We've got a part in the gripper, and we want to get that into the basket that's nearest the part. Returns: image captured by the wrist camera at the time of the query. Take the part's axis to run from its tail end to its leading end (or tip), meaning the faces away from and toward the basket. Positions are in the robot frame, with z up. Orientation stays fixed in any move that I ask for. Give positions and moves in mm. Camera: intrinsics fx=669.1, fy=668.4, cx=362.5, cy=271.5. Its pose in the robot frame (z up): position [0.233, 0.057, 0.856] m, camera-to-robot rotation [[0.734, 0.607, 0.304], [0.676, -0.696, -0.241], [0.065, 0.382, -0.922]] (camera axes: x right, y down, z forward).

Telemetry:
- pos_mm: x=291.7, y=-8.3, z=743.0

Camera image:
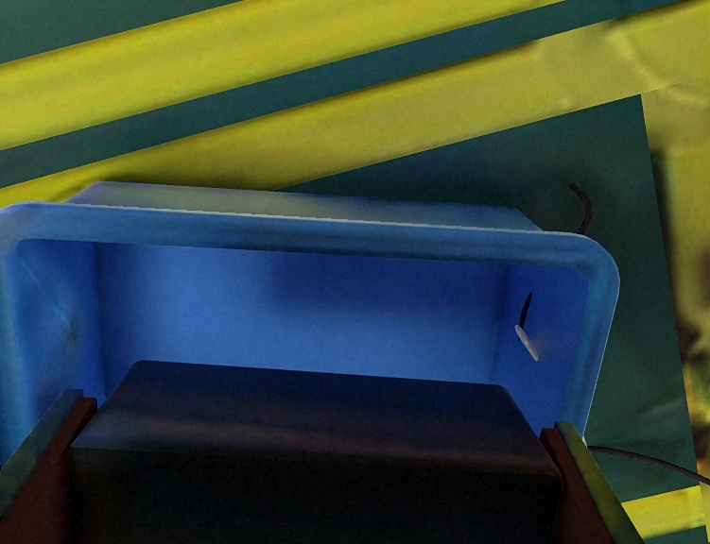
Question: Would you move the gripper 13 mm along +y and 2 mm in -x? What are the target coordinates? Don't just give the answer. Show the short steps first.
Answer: Now at x=291.7, y=-8.3, z=743.0
Move by x=-2.0, y=13.0, z=0.0
x: 291.7 - 2.0 = 289.7
y: -8.3 + 13.0 = 4.7
z: 743.0 + 0.0 = 743.0
Answer: x=289.7, y=4.7, z=743.0
